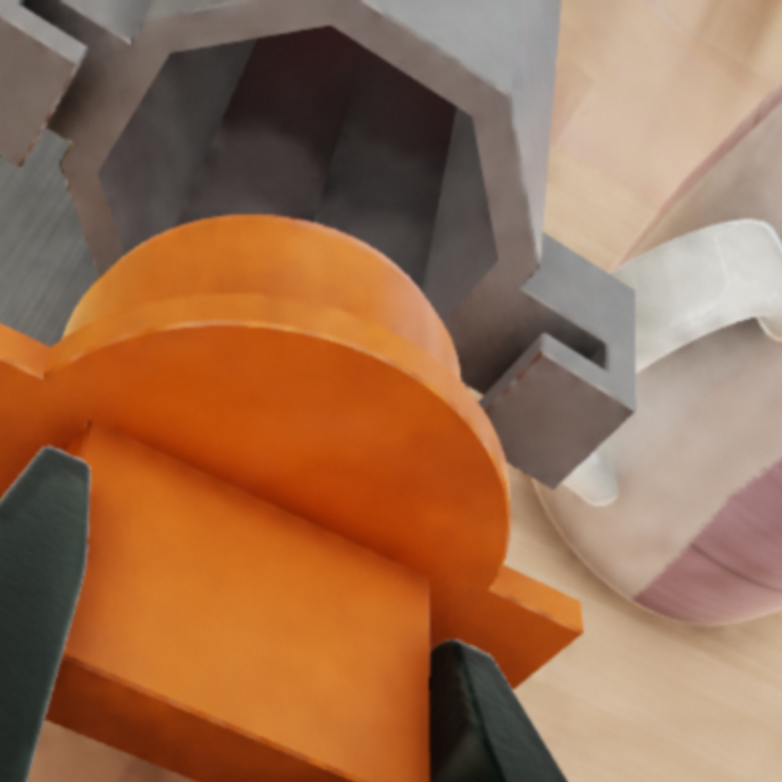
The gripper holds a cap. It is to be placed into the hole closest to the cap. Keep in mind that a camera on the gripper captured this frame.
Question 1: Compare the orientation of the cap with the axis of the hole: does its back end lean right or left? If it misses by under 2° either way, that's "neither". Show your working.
Leading end at (260, 363)
30 mm back along its center line: (234, 597)
If it were straight, that would be at (195, 571)
The difference has a component of 45.9 px right
At about 12.07 px/mm, that's 45.9 / 12.07 = 3.8 mm
Its back end leans asin(3.8 / 30) = 7° that way, so its leading end points left
Final answer: right
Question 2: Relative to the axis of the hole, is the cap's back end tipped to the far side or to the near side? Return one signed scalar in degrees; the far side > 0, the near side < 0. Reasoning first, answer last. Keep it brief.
If it were straight, the cap would be seen about 37° from end-on
It's seen about 41° from end-on
Its back end leans 41 - 37 = 4° to the far side, so its leading end points to the near side
Final answer: +4
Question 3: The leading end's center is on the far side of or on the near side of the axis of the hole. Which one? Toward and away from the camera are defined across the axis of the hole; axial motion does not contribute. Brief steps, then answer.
Leading end at (260, 363), hole at (295, 216)
Gap along the axis ≈ 20.3 mm
Pushed straight in, it lands at (294, 255)
Its miss has a component of 37.5 px to the far side
Scale that way ≈ 8.06 px/mm
Offset = 37.5 / 8.06 = 4.7 mm
Final answer: far side
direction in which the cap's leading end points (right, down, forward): [0.10, -0.68, 0.73]
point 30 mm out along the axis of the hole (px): (241, 381)
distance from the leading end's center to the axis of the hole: 4.8 mm
